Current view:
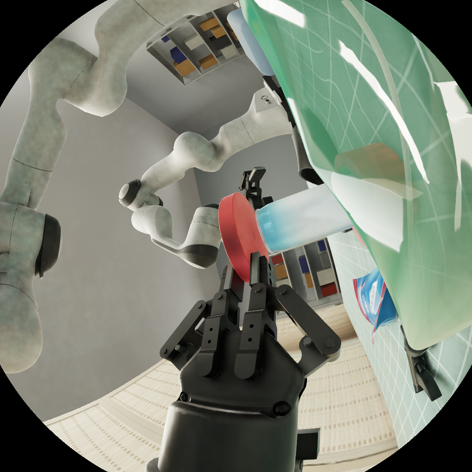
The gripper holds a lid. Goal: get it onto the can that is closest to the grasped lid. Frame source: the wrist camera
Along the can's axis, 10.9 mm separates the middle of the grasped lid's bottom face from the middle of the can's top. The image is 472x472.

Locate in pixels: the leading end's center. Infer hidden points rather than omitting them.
(254, 235)
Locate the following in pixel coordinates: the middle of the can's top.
(264, 231)
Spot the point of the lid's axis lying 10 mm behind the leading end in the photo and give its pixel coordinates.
(245, 238)
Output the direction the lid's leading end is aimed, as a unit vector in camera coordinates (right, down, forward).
[0.89, -0.30, -0.34]
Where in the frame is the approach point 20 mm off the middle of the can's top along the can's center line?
(247, 237)
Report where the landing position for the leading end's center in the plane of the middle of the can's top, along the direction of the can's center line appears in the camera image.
(263, 232)
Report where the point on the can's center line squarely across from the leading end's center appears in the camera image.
(255, 234)
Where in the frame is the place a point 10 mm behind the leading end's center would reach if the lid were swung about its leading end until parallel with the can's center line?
(245, 238)
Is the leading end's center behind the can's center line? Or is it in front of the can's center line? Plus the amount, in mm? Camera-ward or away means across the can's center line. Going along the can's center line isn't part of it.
Unclear from this view: somewhere between 11 mm in front and 11 mm behind. I'd look again from closer, or from another side.
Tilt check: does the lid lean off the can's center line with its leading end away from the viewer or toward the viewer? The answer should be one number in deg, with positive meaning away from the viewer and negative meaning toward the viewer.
0.5
